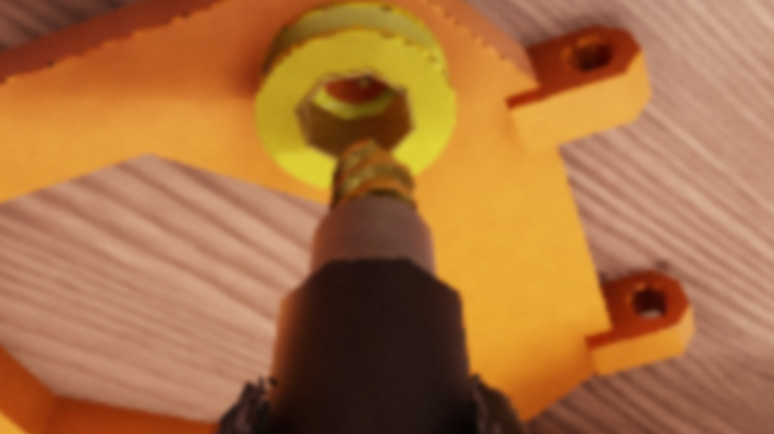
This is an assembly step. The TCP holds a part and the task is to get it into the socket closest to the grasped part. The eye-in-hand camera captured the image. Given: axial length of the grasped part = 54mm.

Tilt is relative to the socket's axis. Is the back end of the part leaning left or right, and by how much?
Left, 2.8°
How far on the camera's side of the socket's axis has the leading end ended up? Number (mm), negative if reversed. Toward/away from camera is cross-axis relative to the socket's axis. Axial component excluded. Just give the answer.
2.2
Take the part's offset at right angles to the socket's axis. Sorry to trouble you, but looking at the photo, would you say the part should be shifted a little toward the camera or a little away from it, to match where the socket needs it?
away
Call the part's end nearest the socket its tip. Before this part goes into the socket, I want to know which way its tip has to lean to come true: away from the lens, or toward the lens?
Toward the lens
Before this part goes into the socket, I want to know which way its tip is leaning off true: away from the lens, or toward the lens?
Away from the lens
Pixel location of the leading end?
[373, 167]
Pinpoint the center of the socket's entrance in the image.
[356, 120]
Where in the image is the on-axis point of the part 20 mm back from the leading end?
[372, 269]
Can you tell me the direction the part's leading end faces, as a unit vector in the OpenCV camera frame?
[-0.02, -0.52, 0.85]
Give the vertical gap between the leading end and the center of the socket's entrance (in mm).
14.5
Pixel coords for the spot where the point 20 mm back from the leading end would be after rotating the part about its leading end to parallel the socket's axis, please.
[380, 273]
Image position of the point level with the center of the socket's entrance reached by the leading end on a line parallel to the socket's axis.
[369, 109]
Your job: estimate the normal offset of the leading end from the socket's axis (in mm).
3.1
